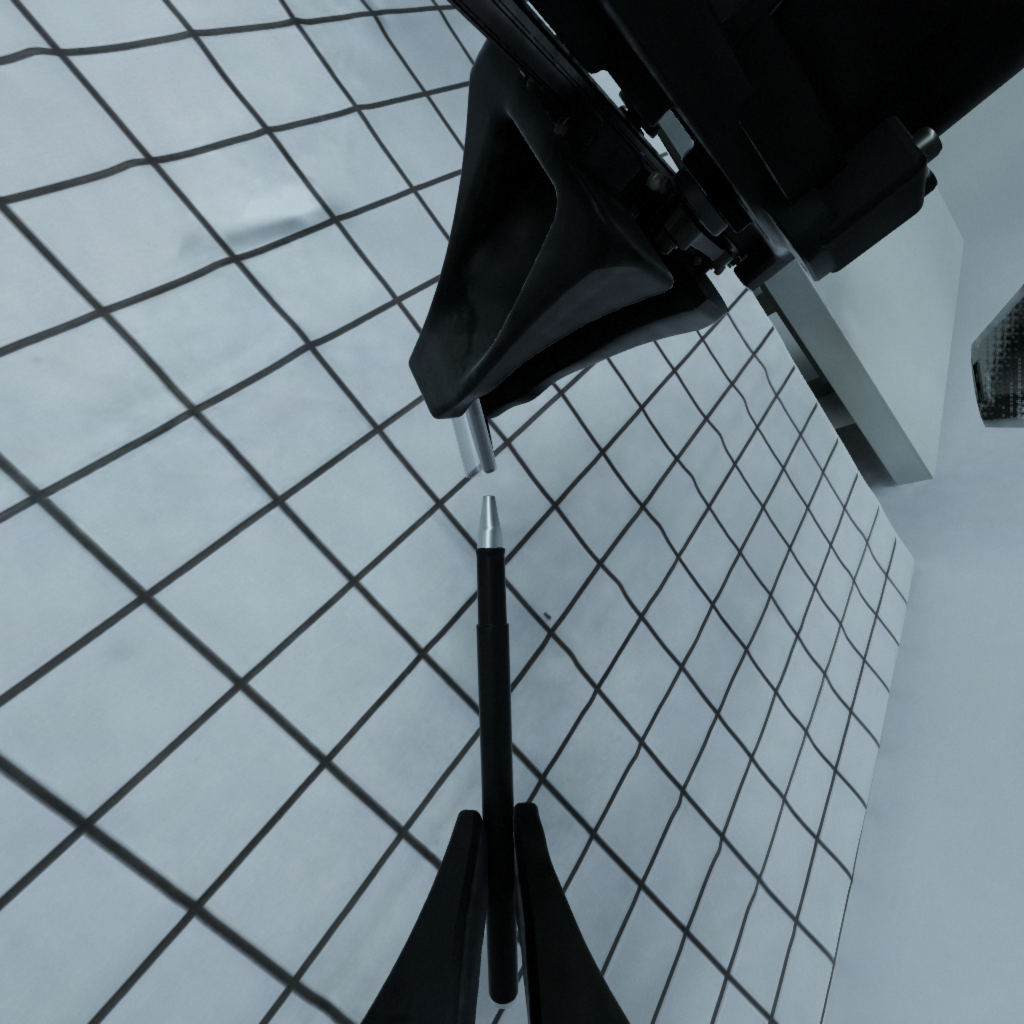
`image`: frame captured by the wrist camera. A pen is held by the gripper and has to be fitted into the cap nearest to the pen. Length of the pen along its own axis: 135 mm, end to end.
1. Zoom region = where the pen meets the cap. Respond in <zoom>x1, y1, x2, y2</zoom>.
<zoom>400, 420, 560, 580</zoom>
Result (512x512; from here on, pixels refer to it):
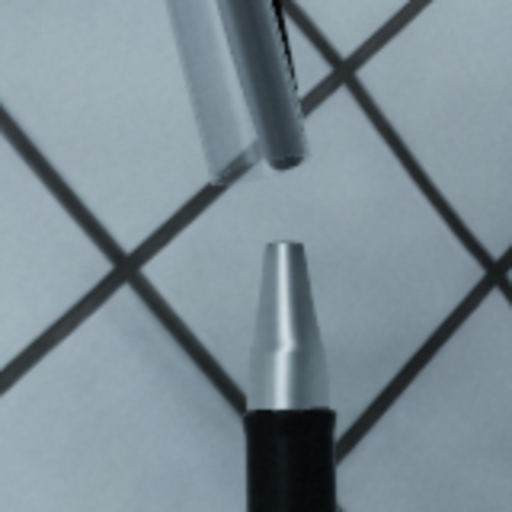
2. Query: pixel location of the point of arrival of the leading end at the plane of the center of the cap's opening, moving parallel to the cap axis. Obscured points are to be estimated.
(263, 165)
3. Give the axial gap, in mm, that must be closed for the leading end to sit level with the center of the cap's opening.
7.3 mm
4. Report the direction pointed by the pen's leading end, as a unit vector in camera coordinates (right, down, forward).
[-0.03, -1.00, 0.09]
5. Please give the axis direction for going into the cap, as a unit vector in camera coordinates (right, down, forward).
[-0.25, -0.97, 0.06]
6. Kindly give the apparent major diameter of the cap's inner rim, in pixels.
96 px
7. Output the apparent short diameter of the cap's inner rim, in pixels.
16 px
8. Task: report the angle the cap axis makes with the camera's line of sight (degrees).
81 deg
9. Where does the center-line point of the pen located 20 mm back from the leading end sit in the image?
(290, 463)
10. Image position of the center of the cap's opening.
(261, 170)
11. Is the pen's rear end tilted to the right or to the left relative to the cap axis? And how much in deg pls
Left, 13 deg
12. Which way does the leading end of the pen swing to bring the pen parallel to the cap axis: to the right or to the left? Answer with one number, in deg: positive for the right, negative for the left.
-13
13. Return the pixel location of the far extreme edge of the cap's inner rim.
(263, 177)
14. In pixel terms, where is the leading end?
(284, 242)
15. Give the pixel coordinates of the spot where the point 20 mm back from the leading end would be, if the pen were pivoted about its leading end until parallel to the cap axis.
(339, 456)
